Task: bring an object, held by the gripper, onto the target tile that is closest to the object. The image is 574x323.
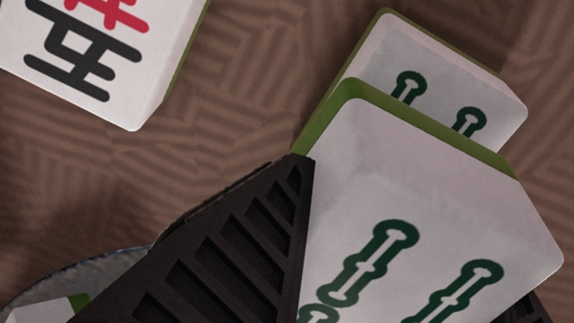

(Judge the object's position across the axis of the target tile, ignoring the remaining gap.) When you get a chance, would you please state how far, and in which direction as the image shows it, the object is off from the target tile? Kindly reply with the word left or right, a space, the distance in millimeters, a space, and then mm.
left 10 mm
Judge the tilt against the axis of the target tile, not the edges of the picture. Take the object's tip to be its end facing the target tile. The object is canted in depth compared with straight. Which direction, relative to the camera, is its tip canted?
Toward the camera
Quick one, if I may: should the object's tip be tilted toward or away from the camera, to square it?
Away
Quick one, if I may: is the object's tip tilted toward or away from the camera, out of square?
Toward
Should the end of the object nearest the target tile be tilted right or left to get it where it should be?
right
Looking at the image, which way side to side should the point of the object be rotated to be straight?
Right
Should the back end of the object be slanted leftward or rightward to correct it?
It should be slanted leftward.
